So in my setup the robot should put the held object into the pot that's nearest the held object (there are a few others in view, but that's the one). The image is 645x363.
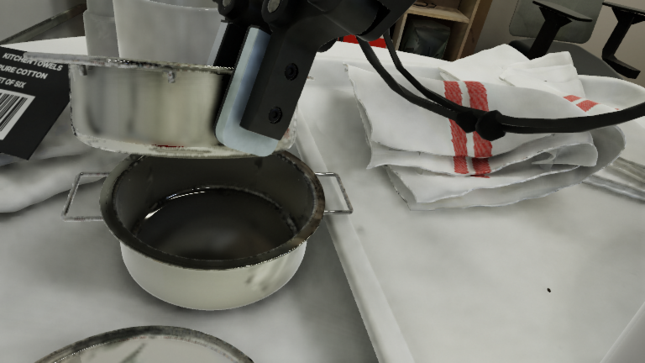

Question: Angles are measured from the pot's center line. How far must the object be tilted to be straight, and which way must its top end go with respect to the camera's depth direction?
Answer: 23 degrees, top end toward the camera

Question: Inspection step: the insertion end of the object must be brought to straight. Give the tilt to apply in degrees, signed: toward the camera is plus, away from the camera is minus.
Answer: -23°

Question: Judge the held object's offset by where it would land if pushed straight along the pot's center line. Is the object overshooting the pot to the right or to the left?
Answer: left
